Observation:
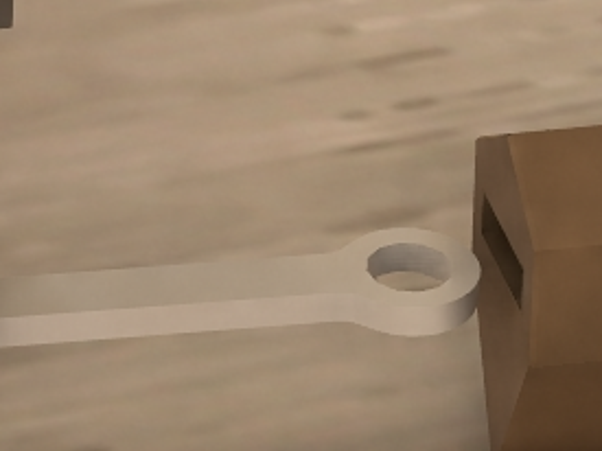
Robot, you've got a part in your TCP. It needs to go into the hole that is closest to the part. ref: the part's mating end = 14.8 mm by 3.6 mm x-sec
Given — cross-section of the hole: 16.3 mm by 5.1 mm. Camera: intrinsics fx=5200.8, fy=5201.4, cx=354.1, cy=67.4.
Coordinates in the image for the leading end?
x=477, y=276
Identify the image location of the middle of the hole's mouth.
x=502, y=251
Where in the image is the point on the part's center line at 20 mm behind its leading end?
x=290, y=290
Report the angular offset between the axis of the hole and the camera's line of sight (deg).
76
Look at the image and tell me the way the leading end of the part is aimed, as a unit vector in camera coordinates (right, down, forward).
[0.98, -0.07, 0.21]
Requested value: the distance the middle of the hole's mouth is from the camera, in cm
54.1 cm
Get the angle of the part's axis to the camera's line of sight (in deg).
77
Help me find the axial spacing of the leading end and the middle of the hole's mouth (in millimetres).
2
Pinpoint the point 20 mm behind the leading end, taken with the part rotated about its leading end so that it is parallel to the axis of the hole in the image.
x=290, y=295
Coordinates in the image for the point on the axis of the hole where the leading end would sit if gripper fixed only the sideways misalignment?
x=482, y=253
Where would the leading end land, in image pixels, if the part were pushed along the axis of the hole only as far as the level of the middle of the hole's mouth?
x=497, y=274
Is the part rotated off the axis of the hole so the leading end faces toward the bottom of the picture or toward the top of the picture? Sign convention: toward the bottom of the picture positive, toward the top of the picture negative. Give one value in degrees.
1
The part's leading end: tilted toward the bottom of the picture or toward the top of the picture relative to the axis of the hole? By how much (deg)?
1° down
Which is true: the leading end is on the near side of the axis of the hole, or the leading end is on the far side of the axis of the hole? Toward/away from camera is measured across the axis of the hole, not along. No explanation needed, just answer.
Far side
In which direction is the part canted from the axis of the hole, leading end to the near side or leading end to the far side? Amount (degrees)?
0°
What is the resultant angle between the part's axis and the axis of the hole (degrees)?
1
